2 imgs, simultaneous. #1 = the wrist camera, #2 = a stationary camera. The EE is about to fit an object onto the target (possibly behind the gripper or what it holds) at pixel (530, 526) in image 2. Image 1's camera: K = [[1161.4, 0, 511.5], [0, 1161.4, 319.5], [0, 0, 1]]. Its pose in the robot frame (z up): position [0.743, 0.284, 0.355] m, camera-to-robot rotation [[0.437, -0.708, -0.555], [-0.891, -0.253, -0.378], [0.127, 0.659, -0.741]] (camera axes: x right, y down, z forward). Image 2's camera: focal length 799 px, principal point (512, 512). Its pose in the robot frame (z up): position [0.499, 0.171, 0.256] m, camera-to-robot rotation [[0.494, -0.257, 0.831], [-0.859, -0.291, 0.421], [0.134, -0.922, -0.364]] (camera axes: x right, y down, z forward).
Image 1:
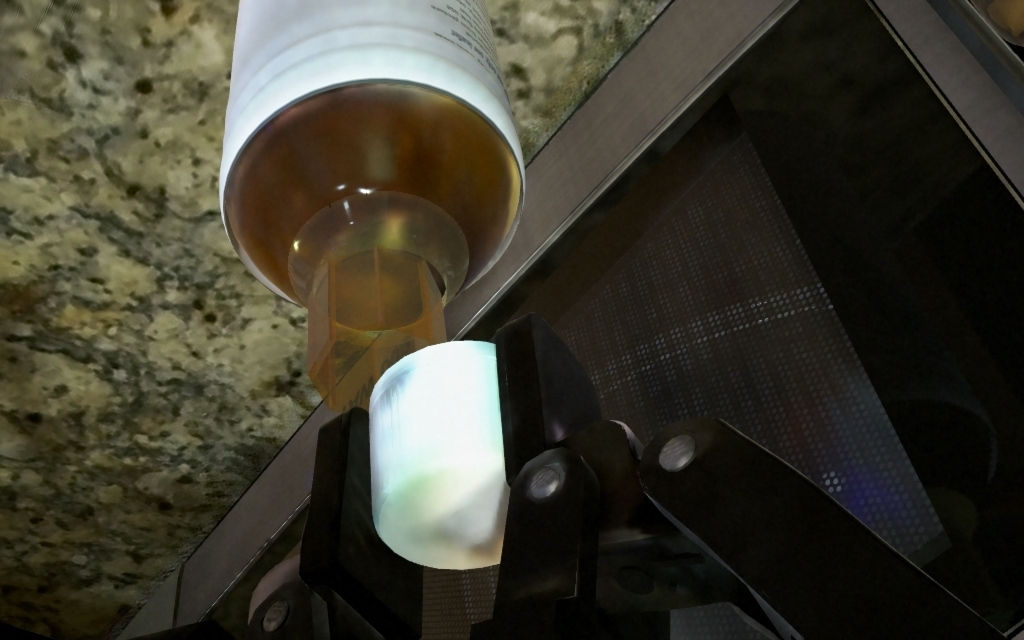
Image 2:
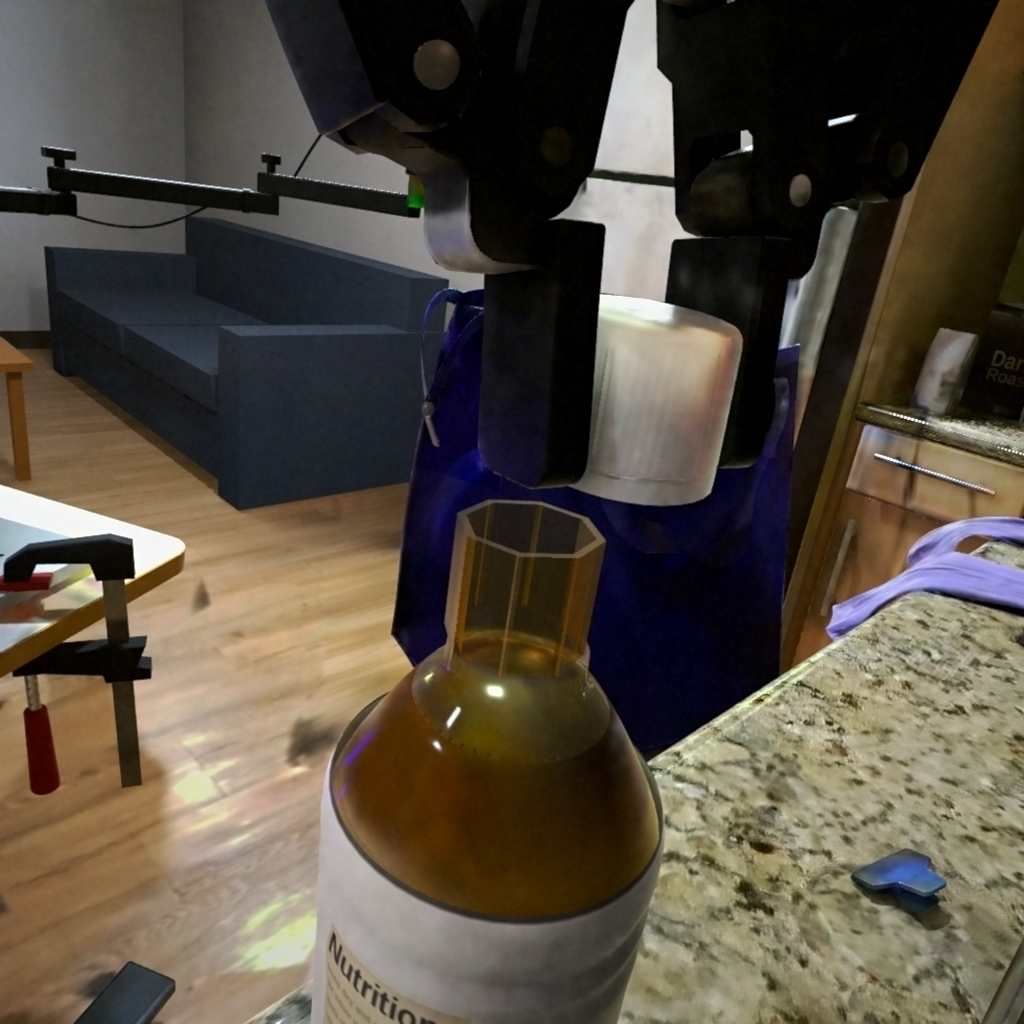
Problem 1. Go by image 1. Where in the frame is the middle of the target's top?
(379, 373)
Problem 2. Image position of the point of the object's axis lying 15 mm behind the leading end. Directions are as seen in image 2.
(638, 378)
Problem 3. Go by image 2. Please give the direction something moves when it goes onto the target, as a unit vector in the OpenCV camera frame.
[-0.13, 0.92, 0.36]
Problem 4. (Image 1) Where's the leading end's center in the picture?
(459, 402)
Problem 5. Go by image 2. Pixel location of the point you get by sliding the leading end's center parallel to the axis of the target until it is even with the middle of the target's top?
(607, 531)
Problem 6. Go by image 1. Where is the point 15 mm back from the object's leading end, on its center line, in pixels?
(468, 472)
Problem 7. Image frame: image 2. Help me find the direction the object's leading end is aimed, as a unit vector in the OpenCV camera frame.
[-0.14, 0.90, 0.41]
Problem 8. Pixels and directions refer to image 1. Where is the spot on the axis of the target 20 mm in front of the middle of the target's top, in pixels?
(384, 457)
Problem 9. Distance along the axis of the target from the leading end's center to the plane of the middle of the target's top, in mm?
12 mm
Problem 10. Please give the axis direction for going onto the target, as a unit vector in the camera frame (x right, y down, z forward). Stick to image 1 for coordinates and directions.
[-0.13, -0.66, 0.74]
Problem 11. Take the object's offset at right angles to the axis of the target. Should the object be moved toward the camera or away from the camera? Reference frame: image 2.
toward the camera
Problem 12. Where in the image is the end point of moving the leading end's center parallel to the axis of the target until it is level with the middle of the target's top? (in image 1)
(452, 355)
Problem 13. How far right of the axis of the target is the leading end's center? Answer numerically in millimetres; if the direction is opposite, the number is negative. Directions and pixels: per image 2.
13
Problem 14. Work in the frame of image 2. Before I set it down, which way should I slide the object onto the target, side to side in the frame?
Left
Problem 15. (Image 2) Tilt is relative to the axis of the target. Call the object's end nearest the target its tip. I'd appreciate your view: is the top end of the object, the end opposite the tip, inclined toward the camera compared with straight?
Yes
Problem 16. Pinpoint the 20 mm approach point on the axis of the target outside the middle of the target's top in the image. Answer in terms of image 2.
(548, 411)
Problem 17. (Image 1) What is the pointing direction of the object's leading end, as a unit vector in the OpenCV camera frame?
[-0.13, -0.69, 0.71]
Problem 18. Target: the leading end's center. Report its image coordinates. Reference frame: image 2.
(620, 466)
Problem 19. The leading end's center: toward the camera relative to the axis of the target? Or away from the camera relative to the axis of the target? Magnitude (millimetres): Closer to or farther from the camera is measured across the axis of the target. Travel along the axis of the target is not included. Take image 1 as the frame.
3 mm toward
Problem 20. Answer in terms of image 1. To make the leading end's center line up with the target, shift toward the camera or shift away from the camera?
Away
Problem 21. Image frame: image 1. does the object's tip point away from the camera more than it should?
no
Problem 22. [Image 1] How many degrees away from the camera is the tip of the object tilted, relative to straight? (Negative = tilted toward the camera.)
-3°
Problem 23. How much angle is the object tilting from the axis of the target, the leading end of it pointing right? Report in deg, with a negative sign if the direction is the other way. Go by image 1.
0
